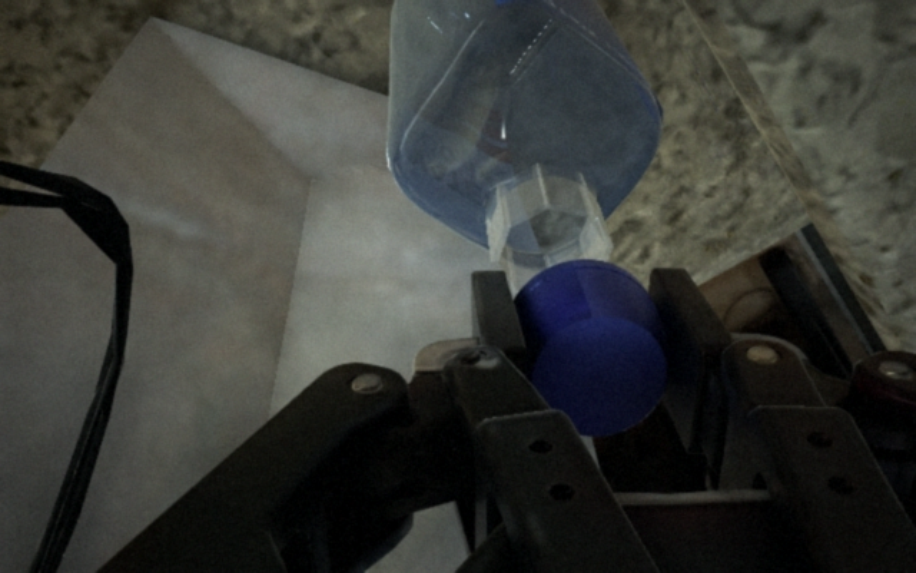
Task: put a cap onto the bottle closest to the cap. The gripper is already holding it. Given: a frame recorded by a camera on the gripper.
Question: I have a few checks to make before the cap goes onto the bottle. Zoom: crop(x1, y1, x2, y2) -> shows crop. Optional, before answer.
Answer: crop(400, 130, 720, 450)
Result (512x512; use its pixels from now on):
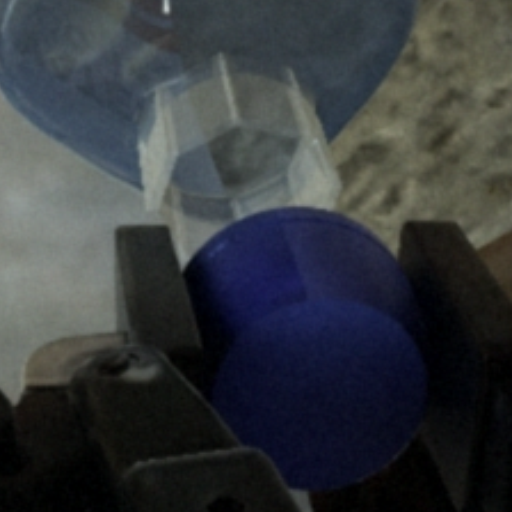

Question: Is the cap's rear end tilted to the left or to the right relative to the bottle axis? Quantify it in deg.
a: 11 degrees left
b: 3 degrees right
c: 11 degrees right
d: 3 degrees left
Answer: b

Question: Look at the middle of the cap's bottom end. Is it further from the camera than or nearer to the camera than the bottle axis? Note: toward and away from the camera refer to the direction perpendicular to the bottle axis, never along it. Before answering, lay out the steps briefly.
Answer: Leading end at (287,317), bottle at (244,200)
Gap along the axis ≈ 12.7 mm
Pushed straight on, it lands at (272,258)
Its miss has a component of 62.7 px further from the camera
Scale that way ≈ 5.84 px/mm
Offset = 62.7 / 5.84 = 10.7 mm
Final answer: Further

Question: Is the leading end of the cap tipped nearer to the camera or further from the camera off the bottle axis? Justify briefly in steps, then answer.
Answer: If it were straight, the cap would be seen about 42° from end-on
It's seen about 27° from end-on
Its rear end leans 42 - 27 = 15° nearer to the camera, so its leading end points further from the camera
Final answer: Further

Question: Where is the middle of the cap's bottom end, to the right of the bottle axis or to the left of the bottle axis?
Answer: Right

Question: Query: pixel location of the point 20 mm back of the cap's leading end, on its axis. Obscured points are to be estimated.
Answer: (316,391)

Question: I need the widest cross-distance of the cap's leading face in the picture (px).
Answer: 243 px

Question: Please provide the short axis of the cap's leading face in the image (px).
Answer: 215 px

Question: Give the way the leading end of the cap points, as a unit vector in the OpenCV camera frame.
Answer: [-0.03, -0.38, 0.92]

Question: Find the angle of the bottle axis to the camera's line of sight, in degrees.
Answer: 36 degrees

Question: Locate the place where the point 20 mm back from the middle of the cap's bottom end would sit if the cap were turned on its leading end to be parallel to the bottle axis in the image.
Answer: (314,426)
